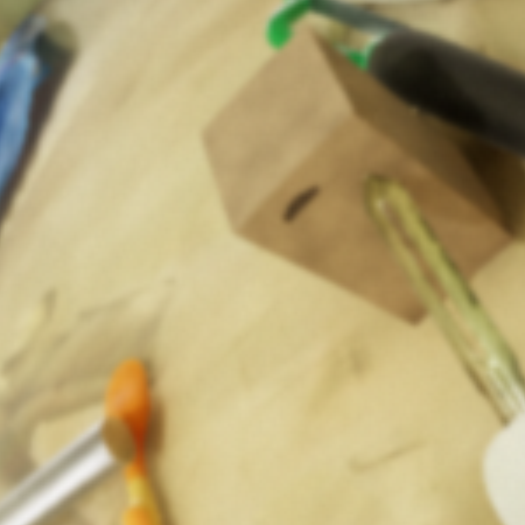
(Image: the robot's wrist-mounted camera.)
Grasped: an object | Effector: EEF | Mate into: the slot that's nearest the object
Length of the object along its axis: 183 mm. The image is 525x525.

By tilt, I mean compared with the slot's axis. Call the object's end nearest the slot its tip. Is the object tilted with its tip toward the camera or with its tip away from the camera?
It's tilted 11° with its tip toward the camera.
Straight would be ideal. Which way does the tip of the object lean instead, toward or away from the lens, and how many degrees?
Toward the lens, 11°
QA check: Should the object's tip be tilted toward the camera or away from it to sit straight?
The tip should be tilted 11° away from the camera.
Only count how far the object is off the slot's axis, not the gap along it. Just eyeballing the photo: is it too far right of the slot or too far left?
It's too far right.
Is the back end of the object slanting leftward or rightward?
It slants rightward.
